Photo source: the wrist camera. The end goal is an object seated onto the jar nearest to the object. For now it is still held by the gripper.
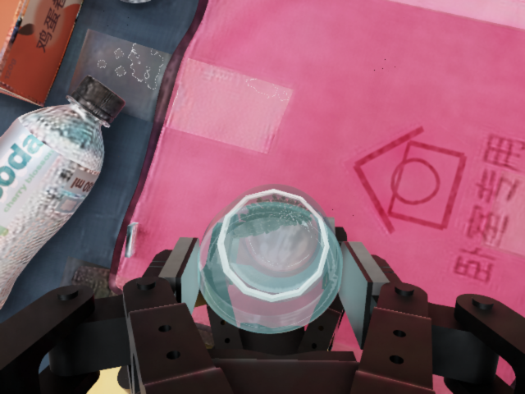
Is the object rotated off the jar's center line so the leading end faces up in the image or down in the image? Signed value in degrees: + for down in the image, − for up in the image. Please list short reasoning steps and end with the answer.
Leading end at (269, 257)
10 mm back along its center line: (269, 270)
If it were straight, that would be at (267, 260)
The difference has a component of 10.4 px down in the image
At about 2.72 px/mm, that's 10.4 / 2.72 = 3.8 mm
Its rear end leans asin(3.8 / 10) = 22° that way, so its leading end points up in the image
So: -22
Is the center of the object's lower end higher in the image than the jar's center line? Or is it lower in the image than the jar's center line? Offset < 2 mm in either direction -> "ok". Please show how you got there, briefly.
Leading end at (269, 257), jar at (272, 245)
Gap along the axis ≈ 14.8 mm
Pushed straight on, it lands at (271, 254)
Its miss has a component of 9.8 px down in the image
Scale that way ≈ 2.33 px/mm
Offset = 9.8 / 2.33 = 4.2 mm
So: Lower
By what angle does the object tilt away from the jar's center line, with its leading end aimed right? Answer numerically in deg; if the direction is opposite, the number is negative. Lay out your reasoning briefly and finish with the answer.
Leading end at (269, 257)
10 mm back along its center line: (269, 270)
If it were straight, that would be at (267, 260)
The difference has a component of 2.1 px right
At about 2.69 px/mm, that's 2.1 / 2.69 = 0.8 mm
Its rear end leans asin(0.8 / 10) = 5° that way, so its leading end points left
So: -5
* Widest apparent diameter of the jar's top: 112 px
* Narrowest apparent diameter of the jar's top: 109 px
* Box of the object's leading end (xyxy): [200, 192, 337, 316]
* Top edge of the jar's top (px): (272, 189)
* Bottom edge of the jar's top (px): (272, 301)
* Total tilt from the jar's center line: 23°
